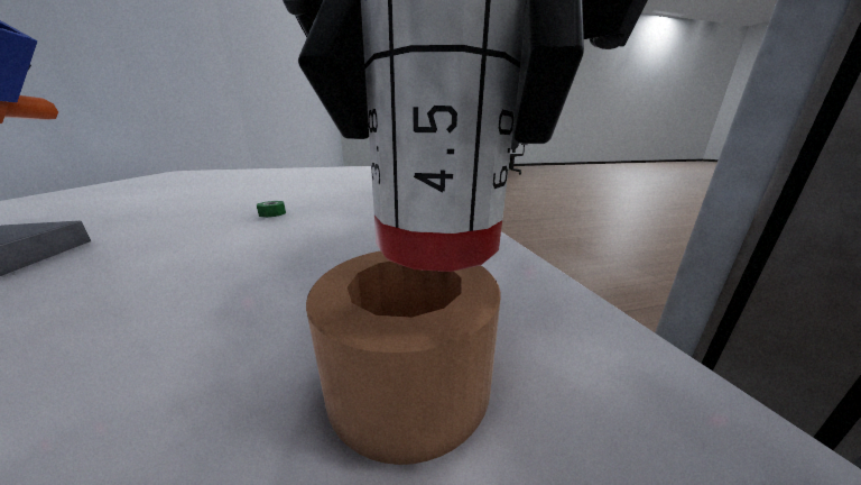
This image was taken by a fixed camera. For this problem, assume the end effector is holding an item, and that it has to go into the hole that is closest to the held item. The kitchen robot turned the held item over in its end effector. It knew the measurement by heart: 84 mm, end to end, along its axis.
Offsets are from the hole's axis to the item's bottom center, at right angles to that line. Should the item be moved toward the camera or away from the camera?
away from the camera
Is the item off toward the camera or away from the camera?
toward the camera
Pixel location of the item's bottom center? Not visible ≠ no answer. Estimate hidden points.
(437, 246)
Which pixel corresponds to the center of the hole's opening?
(405, 282)
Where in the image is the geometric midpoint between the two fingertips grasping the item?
(433, 99)
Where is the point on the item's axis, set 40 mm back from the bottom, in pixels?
(442, 65)
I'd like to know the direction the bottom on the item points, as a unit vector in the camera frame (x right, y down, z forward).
[-0.02, 0.93, 0.36]
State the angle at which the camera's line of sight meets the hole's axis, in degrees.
61°
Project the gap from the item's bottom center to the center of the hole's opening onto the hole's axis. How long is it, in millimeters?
14.5 mm
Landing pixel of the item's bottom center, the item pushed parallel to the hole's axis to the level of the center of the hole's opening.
(436, 294)
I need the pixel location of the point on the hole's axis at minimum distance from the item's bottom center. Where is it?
(404, 237)
